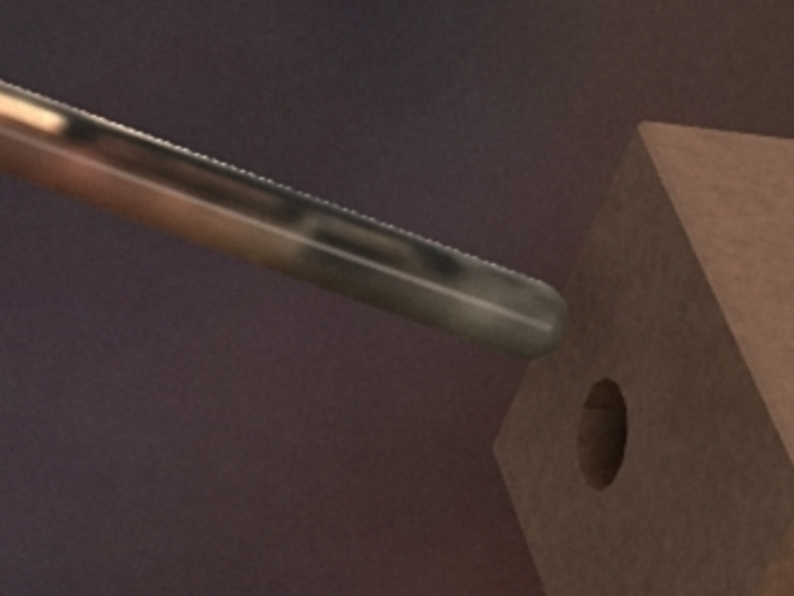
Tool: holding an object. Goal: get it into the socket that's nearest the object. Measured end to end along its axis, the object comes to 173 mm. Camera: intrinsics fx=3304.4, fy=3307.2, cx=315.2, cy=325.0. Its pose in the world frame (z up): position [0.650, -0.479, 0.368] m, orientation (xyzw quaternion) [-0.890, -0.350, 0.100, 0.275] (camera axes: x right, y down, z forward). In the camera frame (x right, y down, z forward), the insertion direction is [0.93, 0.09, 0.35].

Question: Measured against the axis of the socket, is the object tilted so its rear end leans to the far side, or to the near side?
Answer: Near side
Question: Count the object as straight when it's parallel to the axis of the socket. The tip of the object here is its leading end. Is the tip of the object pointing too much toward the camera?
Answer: No
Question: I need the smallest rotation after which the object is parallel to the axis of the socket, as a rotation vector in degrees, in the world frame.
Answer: [9, -3, 9]
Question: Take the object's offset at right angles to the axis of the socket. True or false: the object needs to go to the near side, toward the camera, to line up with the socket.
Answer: False
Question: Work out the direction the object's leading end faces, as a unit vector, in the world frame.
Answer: [0.68, 0.56, -0.47]
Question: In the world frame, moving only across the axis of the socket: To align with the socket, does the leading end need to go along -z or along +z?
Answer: -z
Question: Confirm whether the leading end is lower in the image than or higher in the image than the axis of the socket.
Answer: Higher
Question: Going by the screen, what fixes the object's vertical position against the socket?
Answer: Bring it lower
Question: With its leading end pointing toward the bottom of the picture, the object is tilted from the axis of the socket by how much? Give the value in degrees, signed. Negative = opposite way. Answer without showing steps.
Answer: 13
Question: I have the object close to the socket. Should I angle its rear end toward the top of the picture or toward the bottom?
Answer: Bottom
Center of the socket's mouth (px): (602,434)
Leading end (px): (552,329)
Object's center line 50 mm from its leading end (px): (71,153)
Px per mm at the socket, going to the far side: 4.5
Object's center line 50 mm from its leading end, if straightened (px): (41,278)
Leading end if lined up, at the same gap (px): (514,426)
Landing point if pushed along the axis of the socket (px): (641,337)
